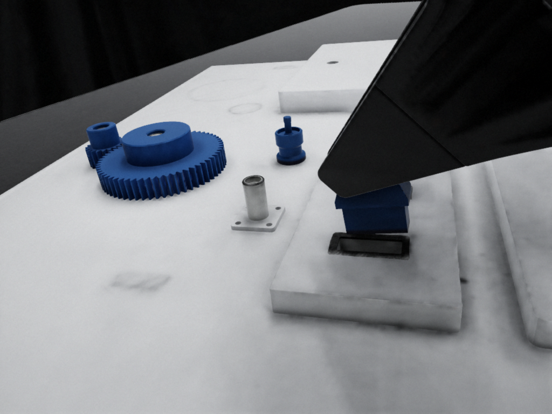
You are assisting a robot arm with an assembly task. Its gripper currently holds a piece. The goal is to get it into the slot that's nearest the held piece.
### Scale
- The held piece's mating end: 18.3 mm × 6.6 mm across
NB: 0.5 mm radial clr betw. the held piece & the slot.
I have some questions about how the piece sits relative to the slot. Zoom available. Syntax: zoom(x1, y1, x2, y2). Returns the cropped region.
zoom(300, 130, 460, 290)
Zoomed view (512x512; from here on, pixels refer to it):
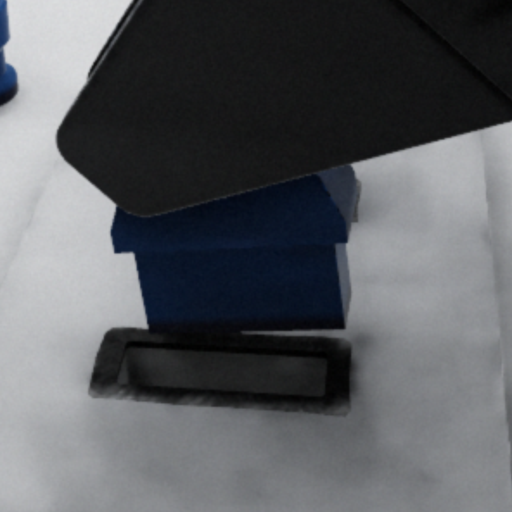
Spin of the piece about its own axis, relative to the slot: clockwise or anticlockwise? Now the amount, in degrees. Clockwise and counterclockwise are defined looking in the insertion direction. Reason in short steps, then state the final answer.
Across its bottom, its midline runs from (155, 315) to (348, 310)
Matched to the slot, that would run from (154, 318) to (349, 307)
So it's rolled about 3° clockwise
So: 3° clockwise
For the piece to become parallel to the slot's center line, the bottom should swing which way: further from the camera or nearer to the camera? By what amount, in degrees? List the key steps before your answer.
If it were straight, the piece would be seen about 58° from end-on
It's seen about 59° from end-on
Its tail end leans 59 - 58 = 1° further from the camera, so its bottom points nearer to the camera
So: 1° further
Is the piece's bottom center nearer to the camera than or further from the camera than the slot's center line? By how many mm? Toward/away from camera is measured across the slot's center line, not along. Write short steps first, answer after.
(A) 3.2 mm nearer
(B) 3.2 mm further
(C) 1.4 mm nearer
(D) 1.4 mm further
Bottom at (249, 313), slot at (221, 367)
Gap along the axis ≈ 4.1 mm
Pushed straight in, it lands at (250, 349)
Its miss has a component of 18.6 px further from the camera
Scale that way ≈ 5.76 px/mm
Offset = 18.6 / 5.76 = 3.2 mm
So: B
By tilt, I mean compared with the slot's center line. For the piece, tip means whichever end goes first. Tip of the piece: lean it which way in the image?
Left
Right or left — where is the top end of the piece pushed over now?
It is pushed over to the left.
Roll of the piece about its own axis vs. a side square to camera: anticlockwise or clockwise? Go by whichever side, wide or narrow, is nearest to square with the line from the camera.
Clockwise
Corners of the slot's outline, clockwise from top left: (126, 340), (328, 351), (325, 397), (113, 383)
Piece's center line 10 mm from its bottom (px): (235, 221)
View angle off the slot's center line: 56°
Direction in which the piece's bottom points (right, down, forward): [0.23, 0.87, 0.44]
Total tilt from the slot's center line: 7°
